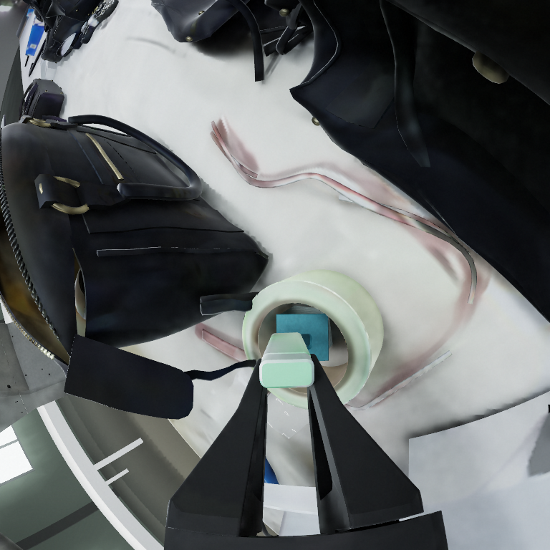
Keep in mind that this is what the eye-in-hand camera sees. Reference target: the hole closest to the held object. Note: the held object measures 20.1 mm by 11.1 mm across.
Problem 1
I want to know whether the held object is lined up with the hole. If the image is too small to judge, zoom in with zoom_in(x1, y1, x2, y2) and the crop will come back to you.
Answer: zoom_in(250, 300, 350, 400)
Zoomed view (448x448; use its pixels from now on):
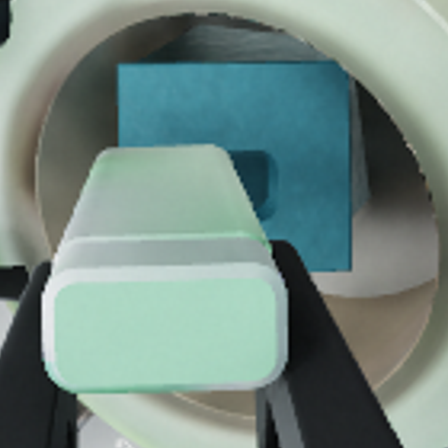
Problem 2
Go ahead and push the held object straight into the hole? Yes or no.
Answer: No. Tilt the held object's back end 4° toward the top of the picture, pivoting on its leading end. Shift the held object 8 mm to the right and 2 mm toward the bottom of the picture. Then push it straight in.
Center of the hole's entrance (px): (214, 187)
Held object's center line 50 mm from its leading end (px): (163, 246)
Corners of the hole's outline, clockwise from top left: (150, 152), (277, 149), (278, 221), (151, 224)
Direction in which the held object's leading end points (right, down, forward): [0.04, 0.09, 0.99]
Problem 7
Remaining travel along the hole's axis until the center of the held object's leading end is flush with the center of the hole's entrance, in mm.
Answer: Hard to tell from nearly end-on: probably 3 to 25 mm. A look from the side would help.
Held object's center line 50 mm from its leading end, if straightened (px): (158, 215)
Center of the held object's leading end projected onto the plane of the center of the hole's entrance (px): (163, 173)
